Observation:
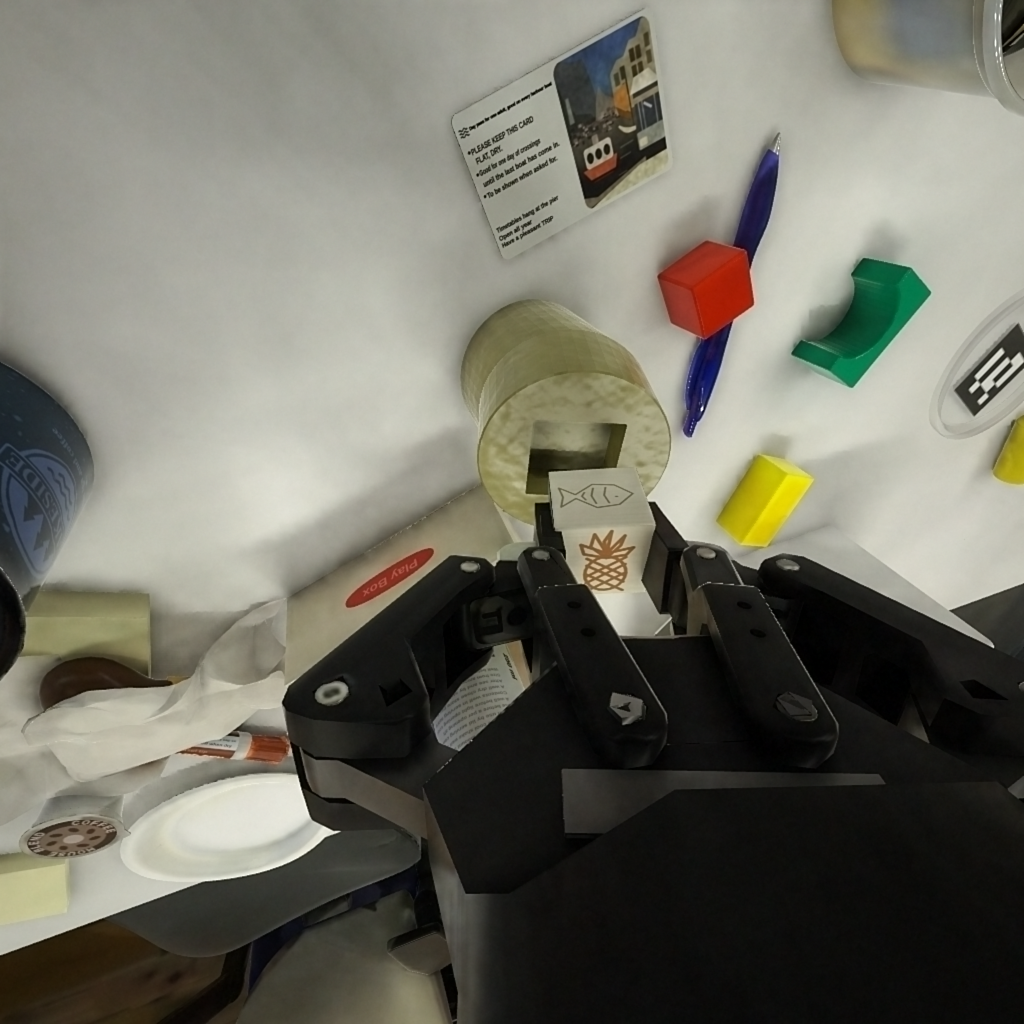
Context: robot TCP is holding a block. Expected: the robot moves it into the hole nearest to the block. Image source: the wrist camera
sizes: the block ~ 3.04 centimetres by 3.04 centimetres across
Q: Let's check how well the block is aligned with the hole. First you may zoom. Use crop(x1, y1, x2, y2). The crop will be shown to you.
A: crop(480, 350, 720, 590)
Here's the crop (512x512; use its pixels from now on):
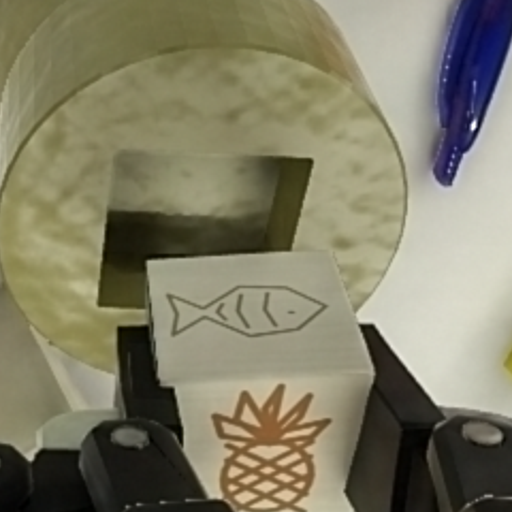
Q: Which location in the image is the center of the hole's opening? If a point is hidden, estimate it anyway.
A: (199, 236)
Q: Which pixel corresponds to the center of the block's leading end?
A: (235, 326)
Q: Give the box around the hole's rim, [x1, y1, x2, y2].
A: [96, 148, 315, 313]
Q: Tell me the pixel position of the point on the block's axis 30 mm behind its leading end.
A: (261, 450)
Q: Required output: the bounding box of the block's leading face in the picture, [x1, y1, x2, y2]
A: [143, 246, 332, 398]
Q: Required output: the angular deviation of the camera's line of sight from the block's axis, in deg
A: 39°
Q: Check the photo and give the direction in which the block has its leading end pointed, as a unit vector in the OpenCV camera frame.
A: [-0.01, -0.62, 0.78]
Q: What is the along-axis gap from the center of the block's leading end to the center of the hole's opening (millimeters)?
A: 23 mm
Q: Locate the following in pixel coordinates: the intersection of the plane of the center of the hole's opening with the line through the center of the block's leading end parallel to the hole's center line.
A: (217, 247)
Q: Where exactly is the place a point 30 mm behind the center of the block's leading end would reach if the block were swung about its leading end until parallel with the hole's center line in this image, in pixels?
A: (264, 457)
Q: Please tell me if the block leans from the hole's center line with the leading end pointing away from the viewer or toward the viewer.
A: Away
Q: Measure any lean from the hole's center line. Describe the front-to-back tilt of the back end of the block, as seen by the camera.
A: Leaning toward the camera
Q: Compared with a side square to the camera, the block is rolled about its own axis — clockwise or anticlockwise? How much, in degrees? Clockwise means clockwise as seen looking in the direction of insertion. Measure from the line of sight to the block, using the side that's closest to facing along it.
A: Clockwise, 11°
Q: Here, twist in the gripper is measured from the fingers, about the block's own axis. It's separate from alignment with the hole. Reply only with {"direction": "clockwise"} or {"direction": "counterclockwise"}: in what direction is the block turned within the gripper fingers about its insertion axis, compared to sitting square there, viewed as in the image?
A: {"direction": "counterclockwise"}
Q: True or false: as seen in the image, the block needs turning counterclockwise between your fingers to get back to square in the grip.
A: False
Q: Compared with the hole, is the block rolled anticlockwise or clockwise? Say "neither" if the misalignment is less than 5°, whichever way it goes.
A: Anticlockwise
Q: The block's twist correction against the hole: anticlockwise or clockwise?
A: The twist correction is clockwise.
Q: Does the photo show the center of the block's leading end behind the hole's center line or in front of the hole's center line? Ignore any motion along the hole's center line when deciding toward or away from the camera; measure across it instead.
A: Behind
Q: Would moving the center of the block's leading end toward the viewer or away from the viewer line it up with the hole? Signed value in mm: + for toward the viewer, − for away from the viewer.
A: 3
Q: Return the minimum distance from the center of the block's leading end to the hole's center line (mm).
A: 4 mm
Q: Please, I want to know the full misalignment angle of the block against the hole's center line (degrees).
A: 3°
